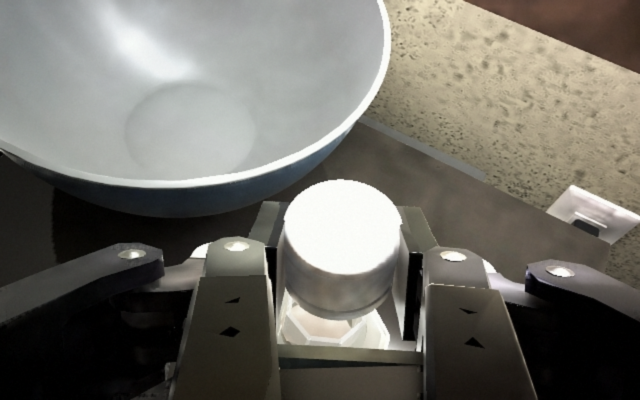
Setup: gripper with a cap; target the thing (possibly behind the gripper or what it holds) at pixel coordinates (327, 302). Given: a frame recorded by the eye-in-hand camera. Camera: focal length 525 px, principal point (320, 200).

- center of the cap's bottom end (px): (338, 268)

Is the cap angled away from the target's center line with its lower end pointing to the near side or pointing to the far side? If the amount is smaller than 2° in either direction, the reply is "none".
none

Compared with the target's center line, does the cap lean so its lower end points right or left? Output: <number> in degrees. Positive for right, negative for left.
7

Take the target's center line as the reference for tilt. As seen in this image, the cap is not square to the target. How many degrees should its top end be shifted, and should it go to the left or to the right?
7 degrees, to the right
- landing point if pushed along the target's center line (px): (328, 296)
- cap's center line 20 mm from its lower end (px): (342, 229)
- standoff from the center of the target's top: 20 mm
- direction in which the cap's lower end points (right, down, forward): [-0.02, 0.59, 0.81]

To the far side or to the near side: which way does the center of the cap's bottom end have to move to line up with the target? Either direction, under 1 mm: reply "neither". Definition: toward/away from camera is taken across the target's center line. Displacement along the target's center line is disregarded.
near side
